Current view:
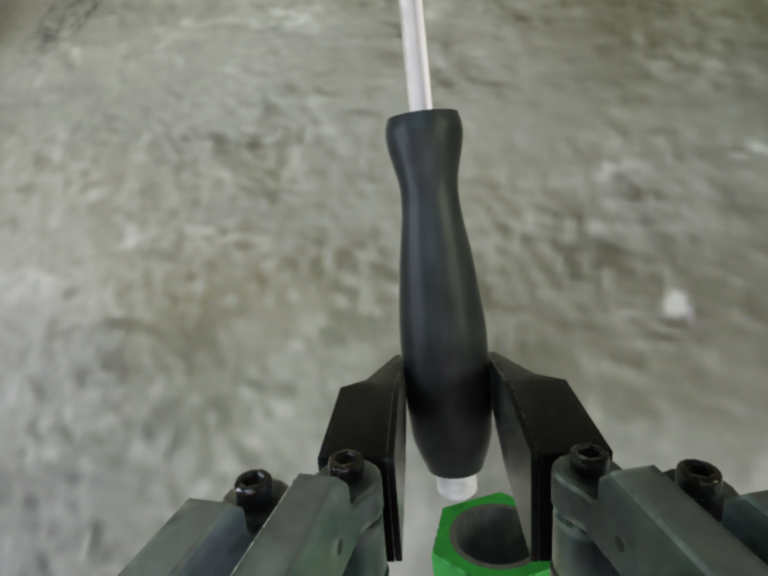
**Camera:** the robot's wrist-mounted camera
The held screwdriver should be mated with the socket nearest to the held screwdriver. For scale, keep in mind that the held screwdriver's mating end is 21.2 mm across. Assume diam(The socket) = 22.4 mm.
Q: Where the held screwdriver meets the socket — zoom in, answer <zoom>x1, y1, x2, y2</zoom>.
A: <zoom>230, 166, 640, 576</zoom>
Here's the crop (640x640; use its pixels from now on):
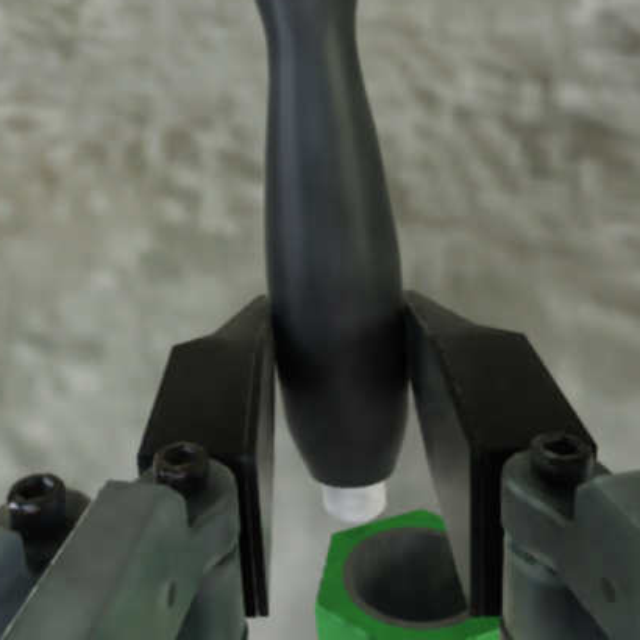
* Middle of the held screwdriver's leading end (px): x=355, y=506
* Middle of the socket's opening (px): x=416, y=573
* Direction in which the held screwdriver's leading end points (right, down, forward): [0.11, 0.98, 0.15]
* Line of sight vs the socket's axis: 52°

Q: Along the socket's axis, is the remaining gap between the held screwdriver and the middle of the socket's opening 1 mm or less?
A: No
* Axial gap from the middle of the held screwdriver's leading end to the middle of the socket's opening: 14.7 mm
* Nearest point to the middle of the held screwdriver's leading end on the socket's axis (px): x=410, y=498
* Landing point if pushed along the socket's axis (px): x=362, y=581
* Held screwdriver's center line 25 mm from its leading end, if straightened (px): x=342, y=370

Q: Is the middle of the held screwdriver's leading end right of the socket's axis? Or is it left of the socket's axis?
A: Left

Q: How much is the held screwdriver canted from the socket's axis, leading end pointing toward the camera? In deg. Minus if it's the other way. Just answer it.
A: 3

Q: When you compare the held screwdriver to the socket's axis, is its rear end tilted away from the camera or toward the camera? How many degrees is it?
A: 3° away

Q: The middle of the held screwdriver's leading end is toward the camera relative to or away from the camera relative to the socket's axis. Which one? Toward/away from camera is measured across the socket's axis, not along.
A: Toward
